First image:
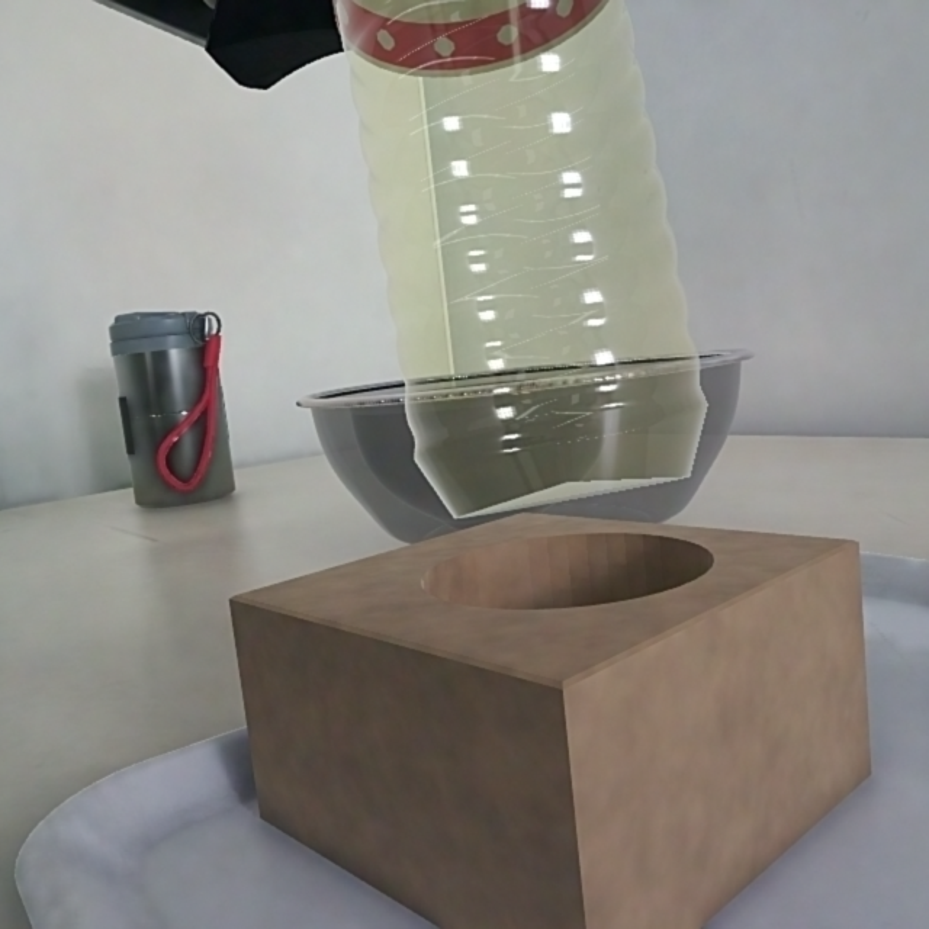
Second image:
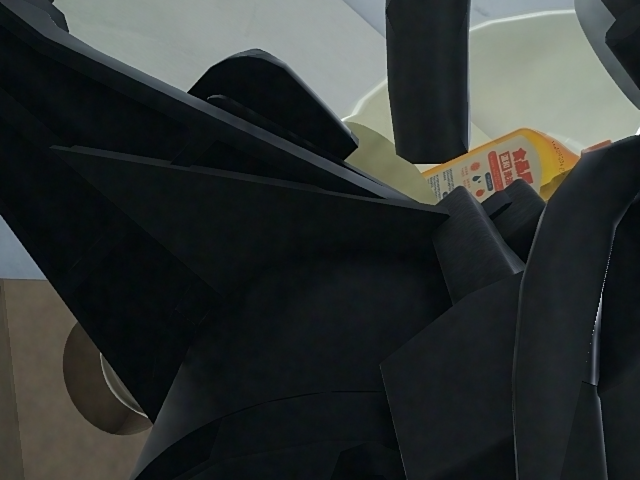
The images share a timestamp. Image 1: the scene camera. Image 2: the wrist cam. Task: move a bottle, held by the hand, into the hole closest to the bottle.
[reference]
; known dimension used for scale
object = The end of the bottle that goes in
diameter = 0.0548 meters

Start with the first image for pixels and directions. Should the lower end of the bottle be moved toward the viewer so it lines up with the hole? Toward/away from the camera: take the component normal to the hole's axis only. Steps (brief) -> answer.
The first image: leading end at [570, 498], hole at [564, 565]
The second image: leading end at [153, 361], hole at [123, 367]
Let g be the gap along the axis, d the offset away from the first image's camera, and s the offset to the right in the first image
s ≈ 2.3 mm
In the first image it looks 12.4 mm out along the axis: 0.97 g + 0.24 d = 12.4
In the second image it looks 2.1 mm across the axis (down is positive): -0.87 d - 0.5 s = 2.1
Solving: g = 13.7 mm, d = -3.7 mm
Final answer: no
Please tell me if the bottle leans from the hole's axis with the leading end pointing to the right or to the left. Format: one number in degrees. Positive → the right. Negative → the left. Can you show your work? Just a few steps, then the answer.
Leading end at [570, 498]
50 mm back along its center line: [522, 239]
If it were straight, that would be at [545, 224]
The difference has a component of 23.7 px to the left
At about 5.43 px/mm, that's 23.7 / 5.43 = 4.4 mm
Its back end leans asin(4.4 / 50) = 5° that way, so its leading end points to the right
Final answer: 5
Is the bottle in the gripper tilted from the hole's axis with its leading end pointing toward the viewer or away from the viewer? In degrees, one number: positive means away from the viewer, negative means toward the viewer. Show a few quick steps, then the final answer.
If it were straight, the bottle would be seen about 80° from end-on
It's seen about 91° from end-on
Its back end leans 91 - 80 = 11° away from the viewer, so its leading end points toward the viewer
Final answer: -11
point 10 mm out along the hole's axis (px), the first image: [559, 514]
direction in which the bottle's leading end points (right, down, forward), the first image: [0.17, 0.98, -0.07]
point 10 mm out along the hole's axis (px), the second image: [138, 361]
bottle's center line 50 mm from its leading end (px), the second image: [216, 320]
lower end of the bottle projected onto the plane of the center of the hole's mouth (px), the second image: [132, 369]
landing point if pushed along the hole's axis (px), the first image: [577, 569]
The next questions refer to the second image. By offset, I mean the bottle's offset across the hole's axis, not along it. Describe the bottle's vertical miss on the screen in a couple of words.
Too far down
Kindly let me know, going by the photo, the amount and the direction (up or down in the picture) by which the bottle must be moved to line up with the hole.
Up, 2.1 mm
